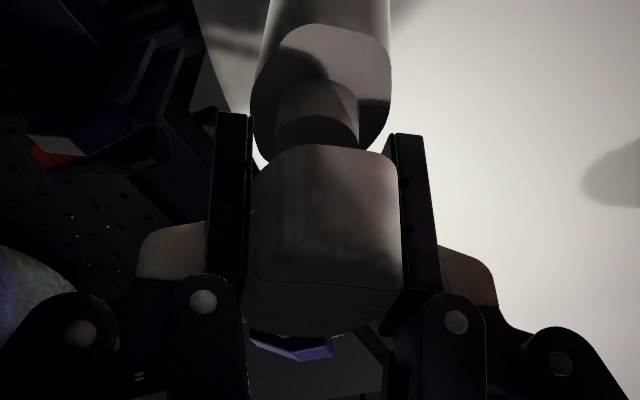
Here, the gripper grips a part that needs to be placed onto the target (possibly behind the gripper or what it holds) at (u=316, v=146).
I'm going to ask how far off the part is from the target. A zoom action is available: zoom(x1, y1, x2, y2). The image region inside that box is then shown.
zoom(200, 40, 550, 390)
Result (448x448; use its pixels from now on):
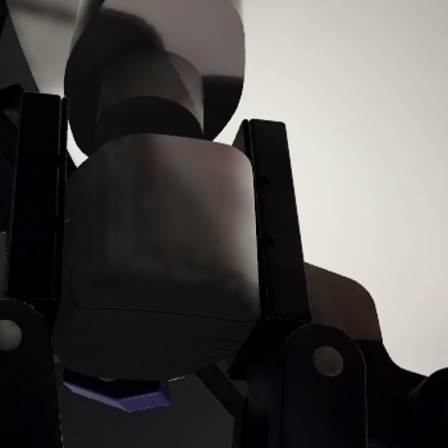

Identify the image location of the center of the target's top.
(149, 135)

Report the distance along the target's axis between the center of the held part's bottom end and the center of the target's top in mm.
14 mm

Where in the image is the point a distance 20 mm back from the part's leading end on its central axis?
(150, 330)

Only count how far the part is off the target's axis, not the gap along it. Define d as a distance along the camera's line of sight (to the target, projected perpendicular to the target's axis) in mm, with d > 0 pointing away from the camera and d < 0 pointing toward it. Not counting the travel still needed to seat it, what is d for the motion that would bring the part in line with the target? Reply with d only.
-3

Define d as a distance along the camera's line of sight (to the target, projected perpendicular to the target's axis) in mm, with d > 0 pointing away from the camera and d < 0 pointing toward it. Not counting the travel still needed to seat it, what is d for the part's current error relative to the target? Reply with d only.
3

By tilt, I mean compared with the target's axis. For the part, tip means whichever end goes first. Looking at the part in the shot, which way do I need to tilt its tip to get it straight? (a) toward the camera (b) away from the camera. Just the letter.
b

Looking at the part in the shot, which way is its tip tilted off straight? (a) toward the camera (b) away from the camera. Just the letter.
a

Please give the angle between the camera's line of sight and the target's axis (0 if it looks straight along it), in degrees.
46°

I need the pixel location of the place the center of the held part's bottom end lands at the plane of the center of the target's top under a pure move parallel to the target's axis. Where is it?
(154, 147)

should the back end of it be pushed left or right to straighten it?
left

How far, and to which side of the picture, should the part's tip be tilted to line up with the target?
3° to the right

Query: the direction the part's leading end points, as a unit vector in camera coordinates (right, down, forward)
[0.00, -0.88, 0.48]

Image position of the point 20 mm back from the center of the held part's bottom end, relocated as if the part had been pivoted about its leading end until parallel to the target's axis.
(143, 318)

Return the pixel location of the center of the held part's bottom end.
(150, 211)
